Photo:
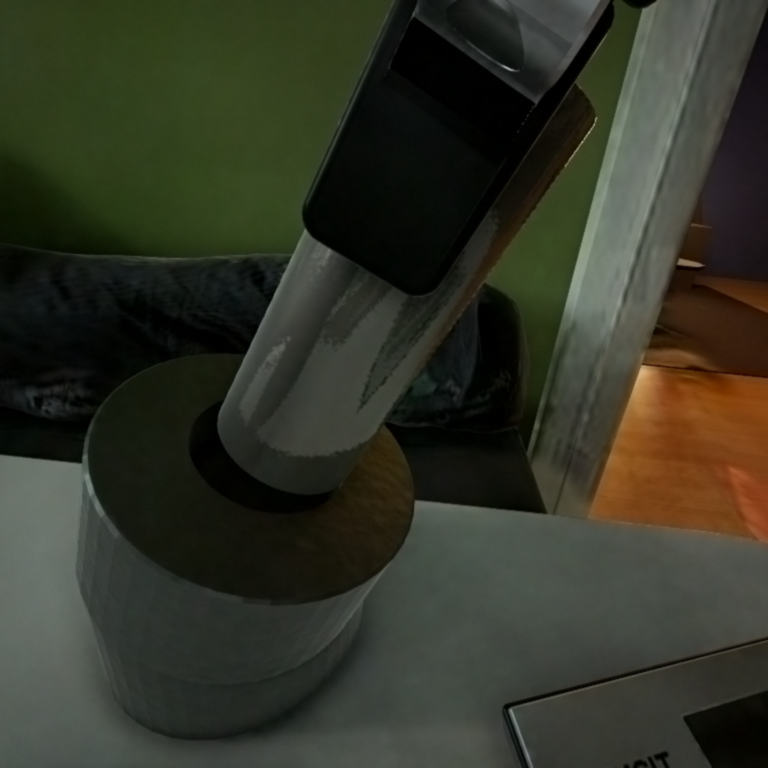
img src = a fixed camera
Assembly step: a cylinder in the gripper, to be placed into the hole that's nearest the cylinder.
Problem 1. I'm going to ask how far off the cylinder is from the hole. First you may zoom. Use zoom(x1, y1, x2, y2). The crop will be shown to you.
zoom(70, 230, 460, 620)
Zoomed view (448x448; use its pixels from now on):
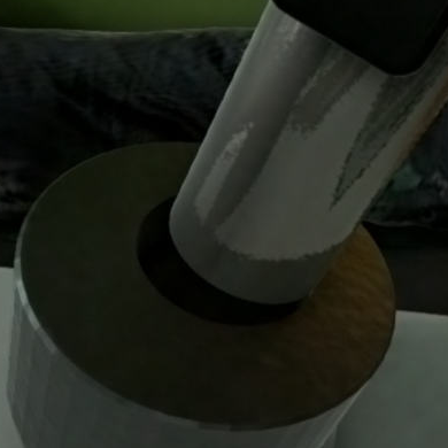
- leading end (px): (249, 240)
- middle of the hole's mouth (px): (233, 250)
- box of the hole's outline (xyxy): [136, 190, 317, 325]
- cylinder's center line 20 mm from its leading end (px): (294, 164)
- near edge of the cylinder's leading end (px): (229, 296)
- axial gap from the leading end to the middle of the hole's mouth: 3.9 mm
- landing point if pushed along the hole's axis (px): (244, 254)
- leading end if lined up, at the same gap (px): (238, 236)

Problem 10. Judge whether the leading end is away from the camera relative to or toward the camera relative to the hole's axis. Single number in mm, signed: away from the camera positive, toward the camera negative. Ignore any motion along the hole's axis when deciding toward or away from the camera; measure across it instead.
-0.1

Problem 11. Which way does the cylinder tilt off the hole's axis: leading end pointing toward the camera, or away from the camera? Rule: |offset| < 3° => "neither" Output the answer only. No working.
toward

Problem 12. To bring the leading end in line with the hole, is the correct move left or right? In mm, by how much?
2.4 mm left

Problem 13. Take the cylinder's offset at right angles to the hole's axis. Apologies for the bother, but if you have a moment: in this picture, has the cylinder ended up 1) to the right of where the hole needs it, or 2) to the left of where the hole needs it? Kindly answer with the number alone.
1

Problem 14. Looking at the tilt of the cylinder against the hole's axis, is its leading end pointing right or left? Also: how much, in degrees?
6° left

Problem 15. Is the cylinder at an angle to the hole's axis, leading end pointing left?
yes
